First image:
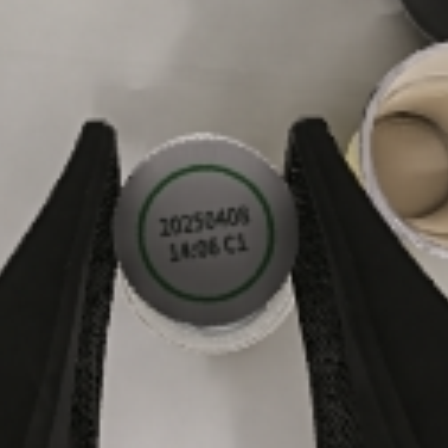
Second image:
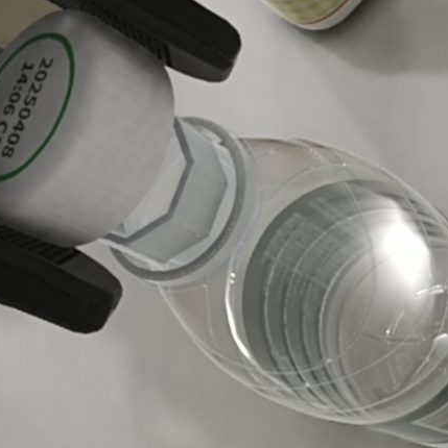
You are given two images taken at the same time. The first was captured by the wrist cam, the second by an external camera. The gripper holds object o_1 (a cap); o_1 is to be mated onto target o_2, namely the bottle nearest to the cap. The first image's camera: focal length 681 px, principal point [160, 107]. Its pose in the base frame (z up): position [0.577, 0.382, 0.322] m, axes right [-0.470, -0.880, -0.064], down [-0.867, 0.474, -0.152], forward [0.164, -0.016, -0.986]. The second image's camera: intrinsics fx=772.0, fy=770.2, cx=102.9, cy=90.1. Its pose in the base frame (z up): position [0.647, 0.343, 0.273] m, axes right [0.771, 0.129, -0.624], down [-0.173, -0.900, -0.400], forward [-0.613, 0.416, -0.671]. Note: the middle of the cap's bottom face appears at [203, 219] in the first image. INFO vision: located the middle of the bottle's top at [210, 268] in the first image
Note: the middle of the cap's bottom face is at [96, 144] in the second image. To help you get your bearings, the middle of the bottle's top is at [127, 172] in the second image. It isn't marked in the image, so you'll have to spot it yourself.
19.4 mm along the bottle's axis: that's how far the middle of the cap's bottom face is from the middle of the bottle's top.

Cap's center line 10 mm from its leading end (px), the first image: [205, 229]
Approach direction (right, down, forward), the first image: [0.06, 0.15, 0.99]
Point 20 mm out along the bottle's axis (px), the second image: [49, 130]
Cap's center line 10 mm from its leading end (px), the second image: [44, 117]
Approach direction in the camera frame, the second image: [0.62, 0.40, 0.67]
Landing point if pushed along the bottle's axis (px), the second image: [172, 186]
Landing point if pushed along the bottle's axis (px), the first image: [203, 218]

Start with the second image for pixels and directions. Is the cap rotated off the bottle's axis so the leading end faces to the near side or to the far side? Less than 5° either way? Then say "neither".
Near side

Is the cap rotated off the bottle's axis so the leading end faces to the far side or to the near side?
Near side

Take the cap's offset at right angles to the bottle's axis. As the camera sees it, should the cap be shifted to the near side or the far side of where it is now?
the far side

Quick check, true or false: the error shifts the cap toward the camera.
True

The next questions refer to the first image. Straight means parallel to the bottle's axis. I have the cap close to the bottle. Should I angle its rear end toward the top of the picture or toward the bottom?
Top

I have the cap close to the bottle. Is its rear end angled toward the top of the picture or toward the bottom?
Bottom
